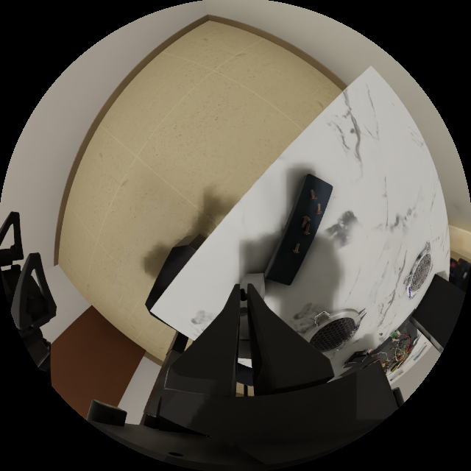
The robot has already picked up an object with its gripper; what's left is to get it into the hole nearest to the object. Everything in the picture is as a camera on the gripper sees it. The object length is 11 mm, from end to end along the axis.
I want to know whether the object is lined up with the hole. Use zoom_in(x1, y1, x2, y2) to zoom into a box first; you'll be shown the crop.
zoom_in(210, 260, 310, 360)
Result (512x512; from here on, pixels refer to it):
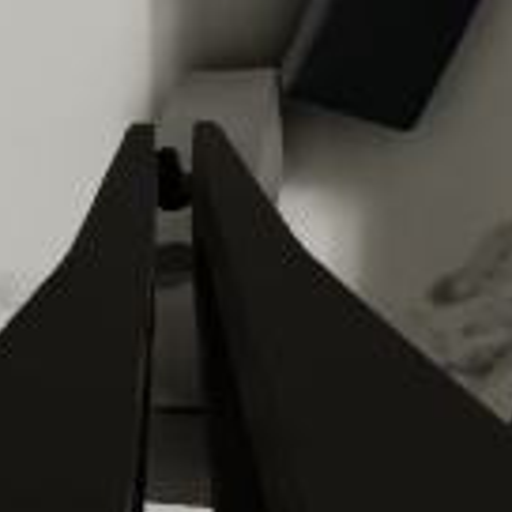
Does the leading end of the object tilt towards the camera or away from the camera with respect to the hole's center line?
Away
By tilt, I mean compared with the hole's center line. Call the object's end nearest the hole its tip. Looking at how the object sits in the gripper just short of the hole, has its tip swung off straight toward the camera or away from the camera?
Its tip has swung 19° away from the camera.
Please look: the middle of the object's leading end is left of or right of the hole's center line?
Right
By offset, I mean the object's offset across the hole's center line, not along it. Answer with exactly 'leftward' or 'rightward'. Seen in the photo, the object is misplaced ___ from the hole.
rightward
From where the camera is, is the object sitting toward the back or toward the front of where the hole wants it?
front
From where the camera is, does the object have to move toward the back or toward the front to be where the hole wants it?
back
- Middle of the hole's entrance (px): (167, 264)
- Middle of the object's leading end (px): (174, 196)
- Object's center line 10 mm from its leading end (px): (166, 154)
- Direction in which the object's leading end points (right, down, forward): [0.15, 0.82, 0.56]
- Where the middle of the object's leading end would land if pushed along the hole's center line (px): (189, 291)
